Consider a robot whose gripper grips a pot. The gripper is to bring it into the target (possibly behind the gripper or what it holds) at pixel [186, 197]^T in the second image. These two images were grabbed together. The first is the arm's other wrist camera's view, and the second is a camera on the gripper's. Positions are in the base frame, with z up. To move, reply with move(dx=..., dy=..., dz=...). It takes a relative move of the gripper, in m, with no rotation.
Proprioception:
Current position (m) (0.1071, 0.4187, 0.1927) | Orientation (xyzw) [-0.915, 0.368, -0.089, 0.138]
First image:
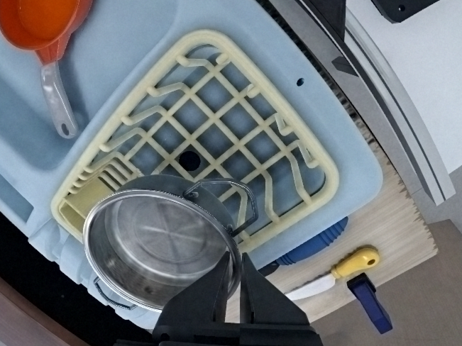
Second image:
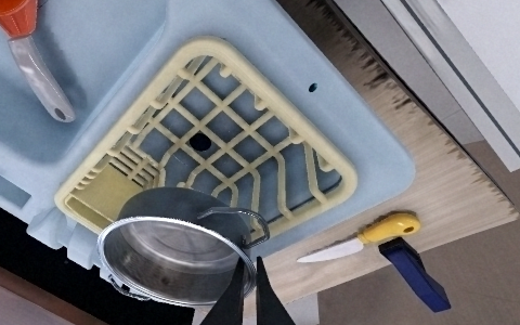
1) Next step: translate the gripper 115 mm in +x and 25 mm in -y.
move(dx=0.1150, dy=-0.0250, dz=0.0000)

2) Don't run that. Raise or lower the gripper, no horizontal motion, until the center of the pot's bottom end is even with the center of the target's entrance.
move(dx=0.0000, dy=0.0000, dz=-0.0094)
